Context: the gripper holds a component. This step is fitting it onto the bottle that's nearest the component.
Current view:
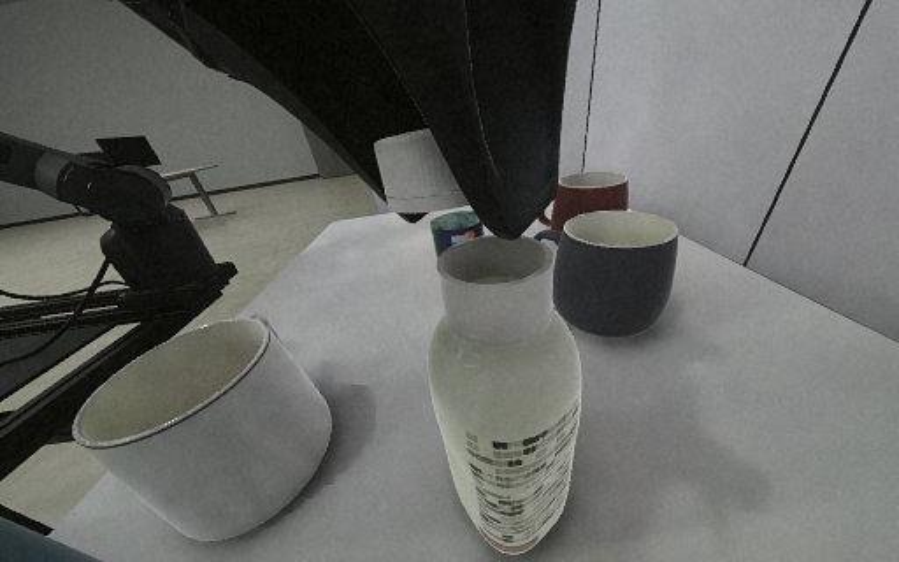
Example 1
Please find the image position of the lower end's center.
(453, 194)
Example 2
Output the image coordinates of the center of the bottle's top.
(492, 256)
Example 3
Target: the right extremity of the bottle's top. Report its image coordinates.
(552, 250)
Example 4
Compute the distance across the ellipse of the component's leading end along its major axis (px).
133 px
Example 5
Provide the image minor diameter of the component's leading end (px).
24 px
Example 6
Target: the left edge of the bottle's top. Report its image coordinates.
(436, 262)
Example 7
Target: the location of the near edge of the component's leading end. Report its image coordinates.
(450, 209)
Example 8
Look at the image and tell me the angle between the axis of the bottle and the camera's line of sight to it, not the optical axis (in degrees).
63 degrees
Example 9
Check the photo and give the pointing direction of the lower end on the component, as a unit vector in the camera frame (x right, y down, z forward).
[0.18, 0.88, 0.45]
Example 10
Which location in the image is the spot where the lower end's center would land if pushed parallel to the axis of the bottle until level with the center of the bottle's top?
(460, 244)
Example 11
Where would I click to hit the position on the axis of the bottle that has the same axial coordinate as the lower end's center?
(488, 199)
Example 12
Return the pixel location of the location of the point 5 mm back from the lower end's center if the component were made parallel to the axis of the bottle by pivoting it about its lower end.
(451, 176)
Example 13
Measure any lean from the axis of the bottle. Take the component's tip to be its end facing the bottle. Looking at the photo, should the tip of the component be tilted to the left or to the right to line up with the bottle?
To the left.
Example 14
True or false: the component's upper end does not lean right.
true
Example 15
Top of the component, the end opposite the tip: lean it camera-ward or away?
Camera-ward
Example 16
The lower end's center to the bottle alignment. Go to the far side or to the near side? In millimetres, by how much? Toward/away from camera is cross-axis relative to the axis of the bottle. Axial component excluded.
Near side, 11 mm
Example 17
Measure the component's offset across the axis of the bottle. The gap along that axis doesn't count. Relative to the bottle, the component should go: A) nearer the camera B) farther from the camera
A
